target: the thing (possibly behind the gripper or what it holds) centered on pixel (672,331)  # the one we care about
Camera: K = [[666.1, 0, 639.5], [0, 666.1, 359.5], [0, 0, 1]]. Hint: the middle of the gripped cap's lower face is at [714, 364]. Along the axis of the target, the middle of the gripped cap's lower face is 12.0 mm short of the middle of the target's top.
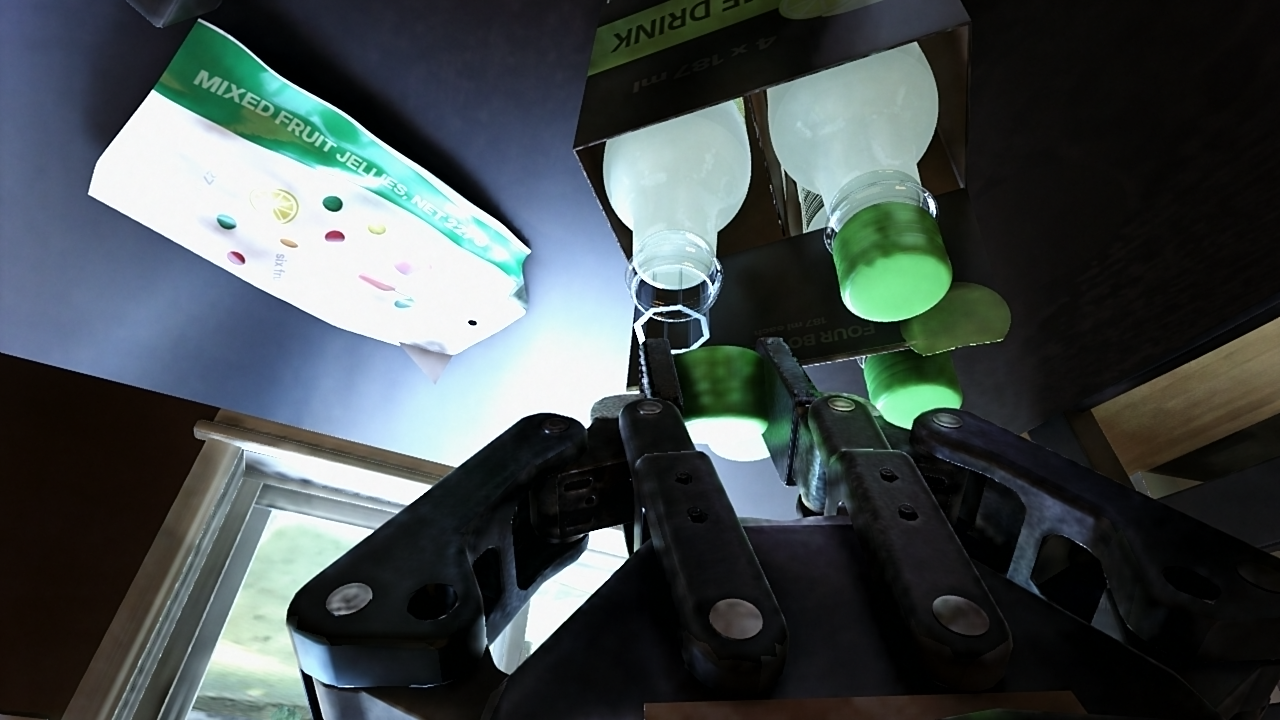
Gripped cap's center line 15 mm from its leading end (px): [718, 421]
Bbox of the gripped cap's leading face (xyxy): [664, 344, 764, 381]
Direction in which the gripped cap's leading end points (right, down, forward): [-0.03, -0.93, 0.37]
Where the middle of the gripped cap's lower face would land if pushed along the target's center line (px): [713, 328]
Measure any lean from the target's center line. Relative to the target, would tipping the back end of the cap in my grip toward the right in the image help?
No
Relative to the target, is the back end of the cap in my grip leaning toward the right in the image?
Yes
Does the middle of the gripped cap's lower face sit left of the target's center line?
No
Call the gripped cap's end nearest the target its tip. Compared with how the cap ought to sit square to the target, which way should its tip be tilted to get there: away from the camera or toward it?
Away from the camera
